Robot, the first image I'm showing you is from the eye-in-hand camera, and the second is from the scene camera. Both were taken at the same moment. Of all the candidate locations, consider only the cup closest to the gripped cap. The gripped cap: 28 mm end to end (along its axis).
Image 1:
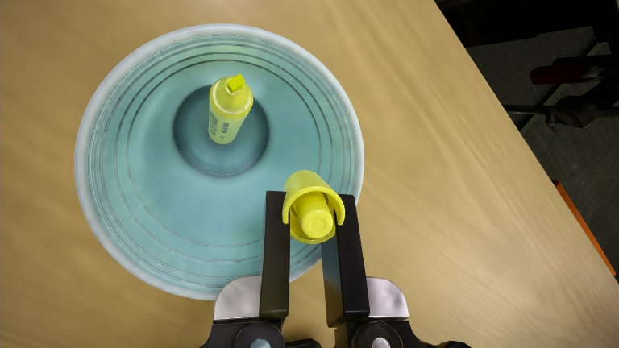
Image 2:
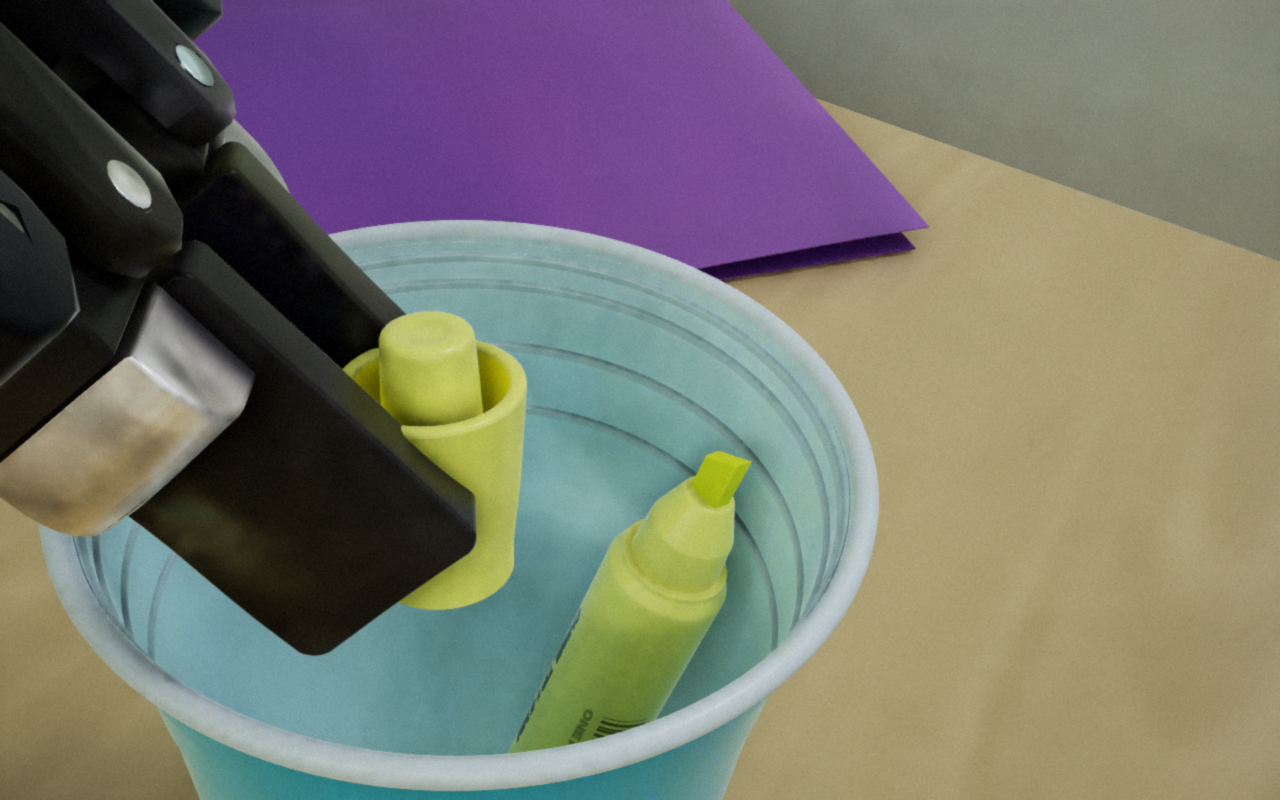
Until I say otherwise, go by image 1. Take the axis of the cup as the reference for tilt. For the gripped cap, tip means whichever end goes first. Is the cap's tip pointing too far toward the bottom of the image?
No
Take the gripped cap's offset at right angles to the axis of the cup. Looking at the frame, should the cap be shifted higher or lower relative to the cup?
Higher
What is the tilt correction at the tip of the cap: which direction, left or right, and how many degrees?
Left, 9°
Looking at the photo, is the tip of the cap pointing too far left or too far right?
It's pointing too far right.
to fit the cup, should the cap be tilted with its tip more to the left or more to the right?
left
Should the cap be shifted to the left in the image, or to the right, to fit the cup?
It should be shifted to the left.
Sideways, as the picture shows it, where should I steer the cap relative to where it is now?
Further left
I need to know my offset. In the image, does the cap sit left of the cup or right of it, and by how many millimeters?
Right of it, 22.7 mm
